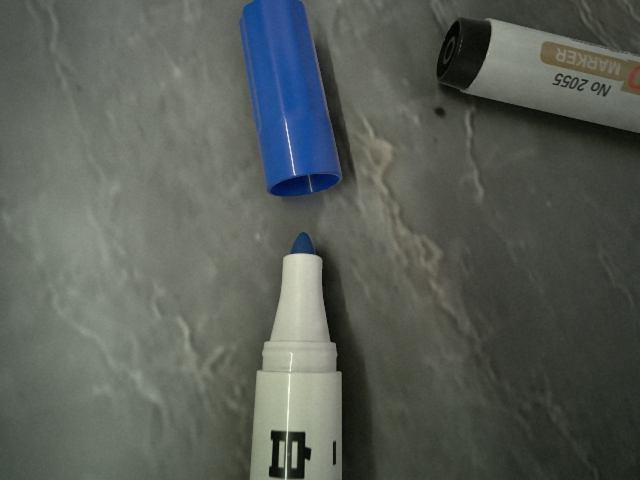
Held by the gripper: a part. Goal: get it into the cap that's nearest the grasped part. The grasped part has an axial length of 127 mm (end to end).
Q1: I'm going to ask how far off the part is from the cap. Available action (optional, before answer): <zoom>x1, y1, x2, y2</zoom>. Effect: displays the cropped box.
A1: <zoom>180, 170, 440, 430</zoom>
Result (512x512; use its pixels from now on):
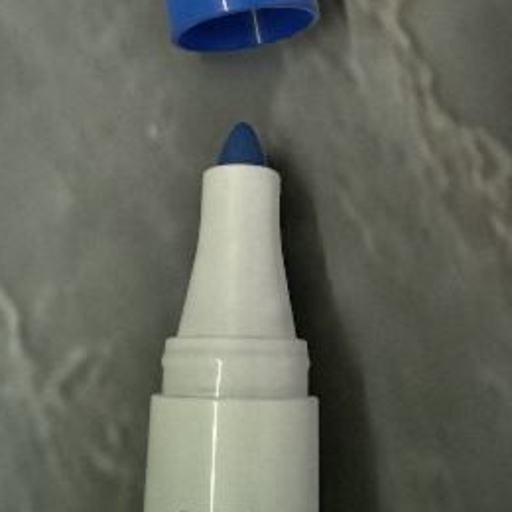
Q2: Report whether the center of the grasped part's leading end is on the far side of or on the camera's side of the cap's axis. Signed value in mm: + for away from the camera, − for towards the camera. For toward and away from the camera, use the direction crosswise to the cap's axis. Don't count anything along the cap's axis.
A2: 0.0
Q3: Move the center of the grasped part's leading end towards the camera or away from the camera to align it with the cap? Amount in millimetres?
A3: 0.0 mm
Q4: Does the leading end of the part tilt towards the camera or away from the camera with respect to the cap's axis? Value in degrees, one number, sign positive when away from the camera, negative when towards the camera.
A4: 11
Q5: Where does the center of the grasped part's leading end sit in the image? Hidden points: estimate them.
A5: (243, 122)
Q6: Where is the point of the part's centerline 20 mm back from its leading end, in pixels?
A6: (236, 348)
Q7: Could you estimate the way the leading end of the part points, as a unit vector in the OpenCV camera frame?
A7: [0.02, -0.95, 0.30]
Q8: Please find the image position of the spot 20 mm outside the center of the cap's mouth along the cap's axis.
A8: (285, 243)
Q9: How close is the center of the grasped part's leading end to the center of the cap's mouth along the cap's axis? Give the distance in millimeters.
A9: 8.5 mm
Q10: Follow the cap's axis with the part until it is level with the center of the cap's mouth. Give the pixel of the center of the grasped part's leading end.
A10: (226, 34)
